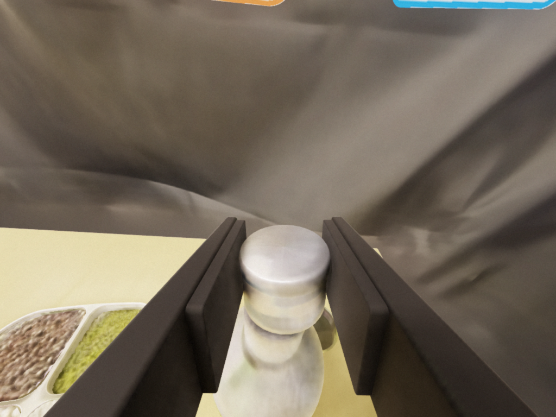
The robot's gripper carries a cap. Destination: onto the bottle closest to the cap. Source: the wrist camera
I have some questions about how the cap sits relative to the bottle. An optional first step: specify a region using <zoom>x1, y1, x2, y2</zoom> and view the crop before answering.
<zoom>190, 200, 390, 400</zoom>
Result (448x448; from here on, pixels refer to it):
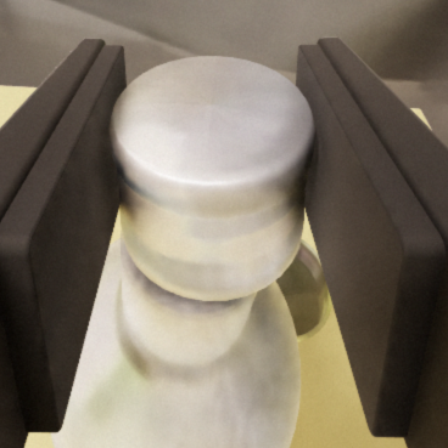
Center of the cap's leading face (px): [211, 215]
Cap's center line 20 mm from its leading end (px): [211, 118]
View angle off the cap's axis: 40 degrees
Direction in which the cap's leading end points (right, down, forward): [0.01, 0.90, 0.44]
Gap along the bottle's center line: 1.1 cm
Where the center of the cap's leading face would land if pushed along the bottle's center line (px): [204, 249]

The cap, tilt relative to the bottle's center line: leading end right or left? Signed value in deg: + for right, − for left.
7

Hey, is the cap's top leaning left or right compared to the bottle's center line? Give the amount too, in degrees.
Left, 7 degrees

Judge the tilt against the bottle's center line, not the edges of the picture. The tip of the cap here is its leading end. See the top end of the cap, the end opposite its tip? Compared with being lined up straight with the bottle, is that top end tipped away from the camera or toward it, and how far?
Away from the camera, 9 degrees.

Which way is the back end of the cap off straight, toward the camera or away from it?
Away from the camera, by 9°.

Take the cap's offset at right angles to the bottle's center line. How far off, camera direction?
2 mm too close to the camera.

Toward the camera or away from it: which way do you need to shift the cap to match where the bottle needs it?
Away
